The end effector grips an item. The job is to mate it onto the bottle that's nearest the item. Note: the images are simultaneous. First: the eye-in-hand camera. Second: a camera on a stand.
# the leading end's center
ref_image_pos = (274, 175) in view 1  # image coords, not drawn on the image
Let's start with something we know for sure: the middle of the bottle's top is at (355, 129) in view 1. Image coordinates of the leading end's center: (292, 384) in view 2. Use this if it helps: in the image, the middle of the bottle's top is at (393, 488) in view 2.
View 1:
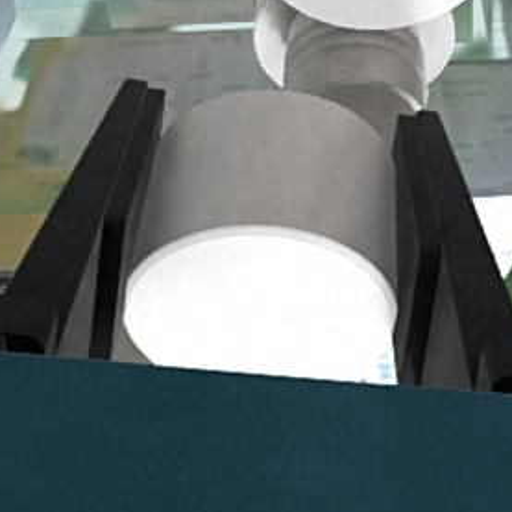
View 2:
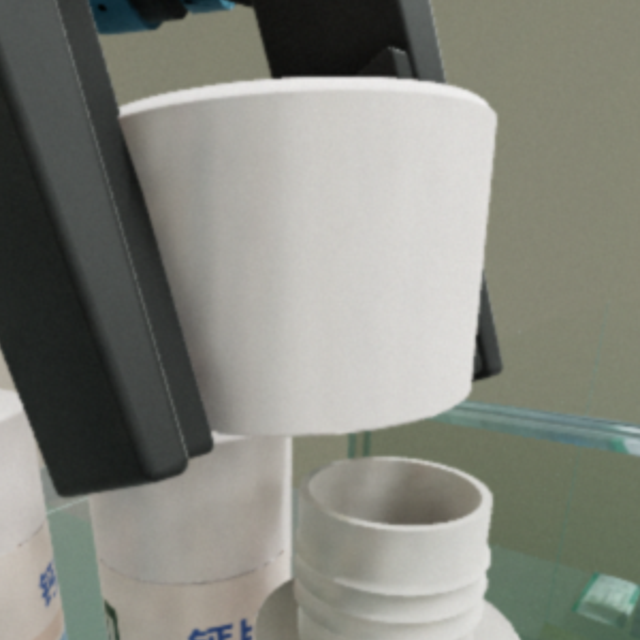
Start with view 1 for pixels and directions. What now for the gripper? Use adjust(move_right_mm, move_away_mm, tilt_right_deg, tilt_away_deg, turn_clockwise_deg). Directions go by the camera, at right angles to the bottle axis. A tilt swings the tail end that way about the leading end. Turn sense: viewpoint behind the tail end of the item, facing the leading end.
adjust(13.9, 6.6, 2, 1, 0)
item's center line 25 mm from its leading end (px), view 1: (260, 312)
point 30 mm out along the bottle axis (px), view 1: (357, 275)
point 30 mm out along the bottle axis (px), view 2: (409, 258)
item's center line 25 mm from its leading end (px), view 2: (286, 147)
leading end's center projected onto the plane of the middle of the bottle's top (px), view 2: (291, 506)
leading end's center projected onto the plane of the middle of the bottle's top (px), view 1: (278, 103)
